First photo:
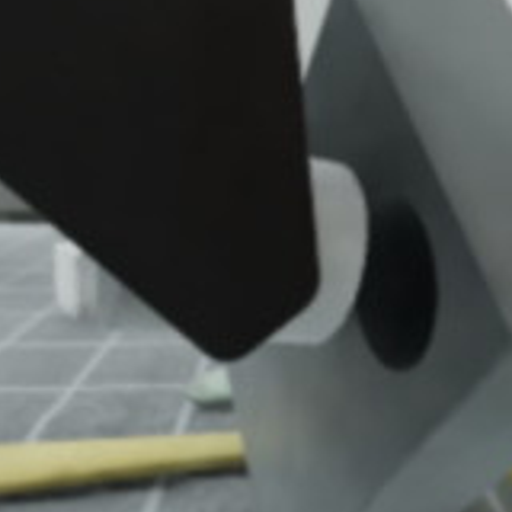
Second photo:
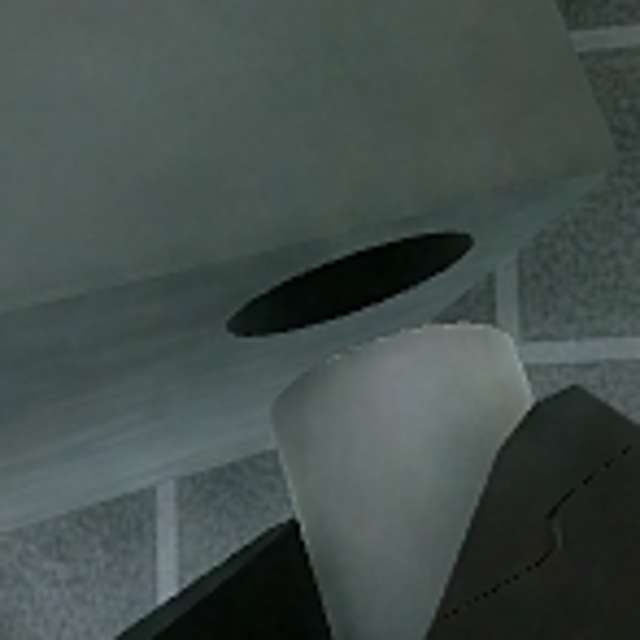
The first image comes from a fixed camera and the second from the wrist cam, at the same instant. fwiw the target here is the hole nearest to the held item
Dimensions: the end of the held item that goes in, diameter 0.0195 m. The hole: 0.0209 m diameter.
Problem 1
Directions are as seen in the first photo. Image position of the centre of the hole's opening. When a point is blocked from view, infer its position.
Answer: [389, 282]
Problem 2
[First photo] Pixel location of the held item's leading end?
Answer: [323, 253]
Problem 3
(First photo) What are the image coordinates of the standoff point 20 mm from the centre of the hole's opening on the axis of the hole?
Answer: [216, 296]
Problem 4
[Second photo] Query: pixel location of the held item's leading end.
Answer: [391, 380]
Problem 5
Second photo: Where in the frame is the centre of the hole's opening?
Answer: [351, 286]
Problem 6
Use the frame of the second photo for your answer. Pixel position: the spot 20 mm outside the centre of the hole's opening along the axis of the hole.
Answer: [439, 521]
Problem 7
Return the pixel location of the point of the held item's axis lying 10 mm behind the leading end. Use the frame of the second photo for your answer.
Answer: [429, 502]
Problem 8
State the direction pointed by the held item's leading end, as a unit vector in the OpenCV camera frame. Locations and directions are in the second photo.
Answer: [-0.31, -0.88, 0.37]
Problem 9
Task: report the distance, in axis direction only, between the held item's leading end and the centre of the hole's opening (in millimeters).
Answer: 9.0 mm
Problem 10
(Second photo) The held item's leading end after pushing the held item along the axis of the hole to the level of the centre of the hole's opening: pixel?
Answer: [351, 273]
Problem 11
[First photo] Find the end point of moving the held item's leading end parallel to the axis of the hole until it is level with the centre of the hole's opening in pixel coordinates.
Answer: [398, 248]
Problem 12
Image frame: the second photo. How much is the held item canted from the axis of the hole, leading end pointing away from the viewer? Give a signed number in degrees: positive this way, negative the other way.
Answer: 10
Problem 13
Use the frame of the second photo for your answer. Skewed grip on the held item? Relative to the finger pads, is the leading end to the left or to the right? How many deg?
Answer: Right, 2°
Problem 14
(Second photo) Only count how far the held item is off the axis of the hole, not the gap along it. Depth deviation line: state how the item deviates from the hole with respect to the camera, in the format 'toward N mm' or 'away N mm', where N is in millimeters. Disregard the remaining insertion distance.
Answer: toward 4.5 mm
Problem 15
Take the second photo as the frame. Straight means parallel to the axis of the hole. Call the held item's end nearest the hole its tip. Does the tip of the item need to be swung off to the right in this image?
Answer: No.
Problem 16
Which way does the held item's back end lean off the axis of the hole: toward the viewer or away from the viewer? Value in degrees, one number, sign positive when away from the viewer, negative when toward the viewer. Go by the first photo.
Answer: -3
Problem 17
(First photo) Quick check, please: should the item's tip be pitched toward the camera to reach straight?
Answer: Yes
